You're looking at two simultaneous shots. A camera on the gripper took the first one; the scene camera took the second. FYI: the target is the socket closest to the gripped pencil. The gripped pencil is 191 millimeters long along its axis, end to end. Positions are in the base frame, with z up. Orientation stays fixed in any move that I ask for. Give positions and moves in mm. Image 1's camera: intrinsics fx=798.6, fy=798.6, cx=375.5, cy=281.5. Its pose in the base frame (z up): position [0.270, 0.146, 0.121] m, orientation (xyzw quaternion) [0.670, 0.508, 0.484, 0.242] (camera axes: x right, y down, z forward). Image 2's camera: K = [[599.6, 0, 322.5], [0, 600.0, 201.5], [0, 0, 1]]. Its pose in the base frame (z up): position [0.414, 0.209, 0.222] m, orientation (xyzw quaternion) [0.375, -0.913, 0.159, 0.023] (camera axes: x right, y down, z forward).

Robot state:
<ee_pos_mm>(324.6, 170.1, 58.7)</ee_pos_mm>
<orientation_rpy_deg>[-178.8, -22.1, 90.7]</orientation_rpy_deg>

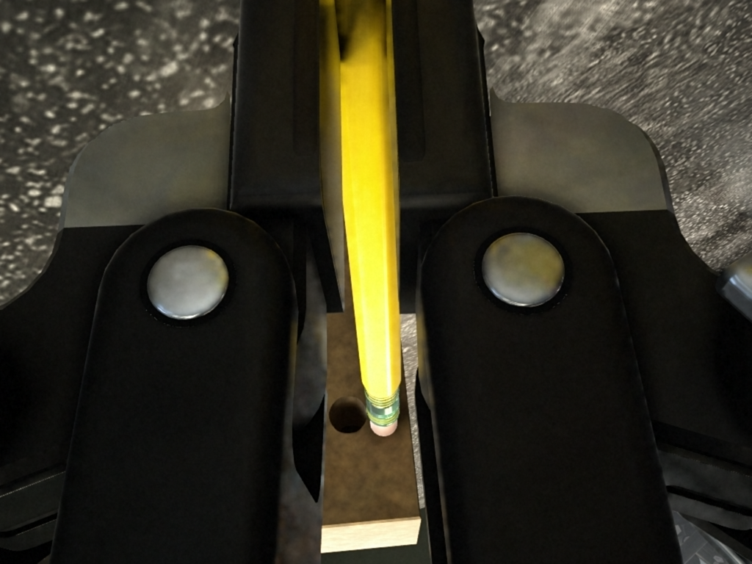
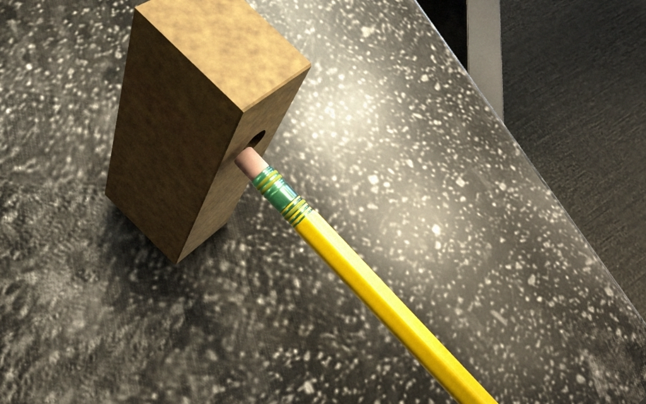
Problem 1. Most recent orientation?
[-178.8, -22.1, 90.7]
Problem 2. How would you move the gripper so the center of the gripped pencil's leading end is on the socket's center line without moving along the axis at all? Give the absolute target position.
(324.6, 163.5, 52.7)
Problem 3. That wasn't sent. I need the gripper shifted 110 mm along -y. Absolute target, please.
(324.6, 60.1, 58.7)
